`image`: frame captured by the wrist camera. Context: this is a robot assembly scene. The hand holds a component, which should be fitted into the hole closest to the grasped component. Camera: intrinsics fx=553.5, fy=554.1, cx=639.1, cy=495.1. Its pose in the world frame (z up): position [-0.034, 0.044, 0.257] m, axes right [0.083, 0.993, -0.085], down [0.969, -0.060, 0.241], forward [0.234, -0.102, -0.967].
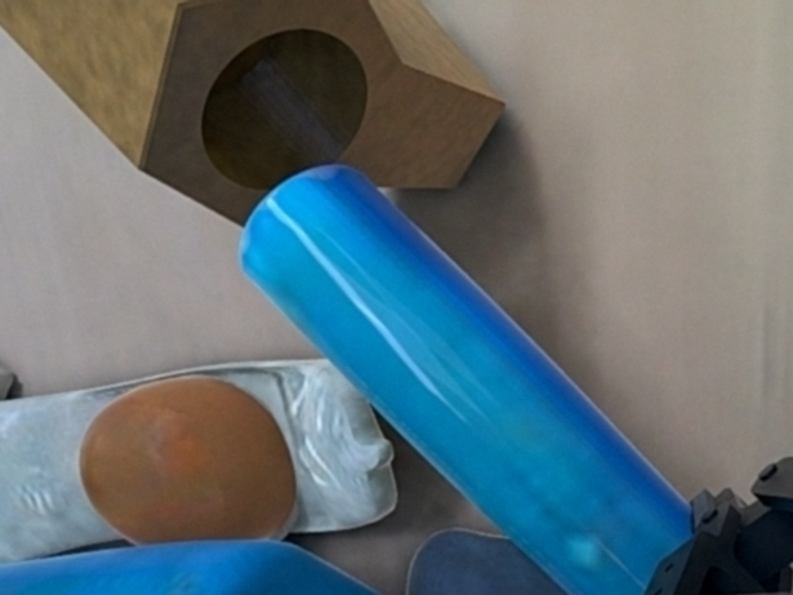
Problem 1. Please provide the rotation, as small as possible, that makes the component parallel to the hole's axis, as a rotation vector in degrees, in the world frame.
[1, -1, -2]

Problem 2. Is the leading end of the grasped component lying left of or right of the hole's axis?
left

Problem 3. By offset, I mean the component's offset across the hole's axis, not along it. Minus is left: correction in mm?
17.2 mm

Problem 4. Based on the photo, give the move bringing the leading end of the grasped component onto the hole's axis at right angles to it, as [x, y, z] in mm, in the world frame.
[-10.4, 13.8, -2.3]

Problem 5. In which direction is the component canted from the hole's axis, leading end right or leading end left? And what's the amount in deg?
2° left

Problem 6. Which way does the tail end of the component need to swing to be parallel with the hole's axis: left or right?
left

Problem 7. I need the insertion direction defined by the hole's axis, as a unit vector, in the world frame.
[-0.80, -0.60, 0.00]

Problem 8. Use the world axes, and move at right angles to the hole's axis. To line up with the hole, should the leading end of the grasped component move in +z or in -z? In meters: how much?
0.0023 m -z
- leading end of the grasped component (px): (308, 227)
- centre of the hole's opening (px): (292, 118)
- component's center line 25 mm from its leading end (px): (375, 294)
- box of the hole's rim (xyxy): [201, 28, 367, 190]
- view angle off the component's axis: 60°
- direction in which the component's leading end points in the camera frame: [-0.69, -0.71, -0.14]
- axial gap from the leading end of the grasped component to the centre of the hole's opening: 0.0223 m
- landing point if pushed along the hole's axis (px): (249, 163)
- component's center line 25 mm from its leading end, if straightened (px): (372, 296)
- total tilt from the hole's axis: 2°
